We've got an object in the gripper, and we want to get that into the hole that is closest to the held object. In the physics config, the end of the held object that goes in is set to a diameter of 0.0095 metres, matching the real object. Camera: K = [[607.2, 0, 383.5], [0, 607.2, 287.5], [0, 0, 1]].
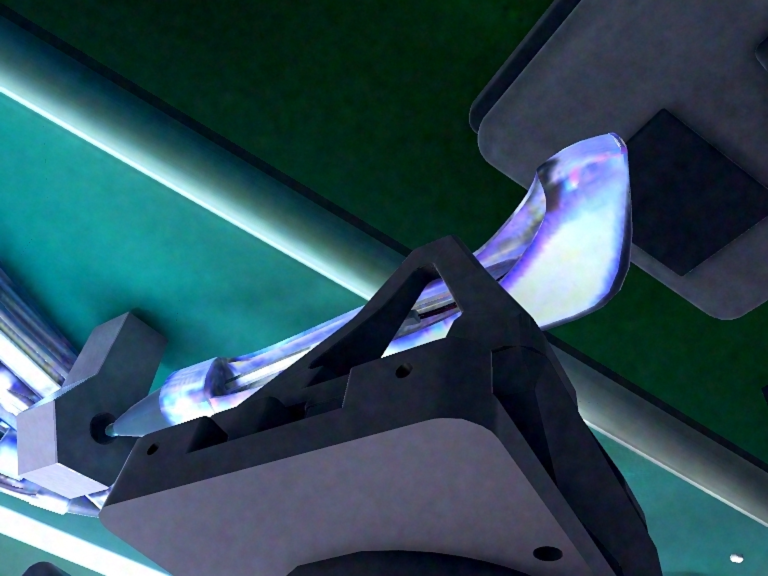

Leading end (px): (108, 431)
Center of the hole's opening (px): (104, 428)
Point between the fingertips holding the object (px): (453, 272)
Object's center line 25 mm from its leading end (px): (162, 410)
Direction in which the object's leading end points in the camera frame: [-0.87, 0.36, 0.33]
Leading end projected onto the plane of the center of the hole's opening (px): (106, 432)
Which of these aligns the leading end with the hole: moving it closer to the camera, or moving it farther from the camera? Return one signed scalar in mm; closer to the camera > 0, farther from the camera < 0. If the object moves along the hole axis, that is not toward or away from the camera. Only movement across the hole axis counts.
0
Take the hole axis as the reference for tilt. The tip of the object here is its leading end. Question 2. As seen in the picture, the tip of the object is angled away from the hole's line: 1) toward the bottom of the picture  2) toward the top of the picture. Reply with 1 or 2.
1
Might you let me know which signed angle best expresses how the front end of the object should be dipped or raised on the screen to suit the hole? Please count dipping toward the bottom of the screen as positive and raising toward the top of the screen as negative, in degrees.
-2.2°
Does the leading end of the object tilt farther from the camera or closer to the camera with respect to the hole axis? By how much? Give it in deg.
8.1° closer
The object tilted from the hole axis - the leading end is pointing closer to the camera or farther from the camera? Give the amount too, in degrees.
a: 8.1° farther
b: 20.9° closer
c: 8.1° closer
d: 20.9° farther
c
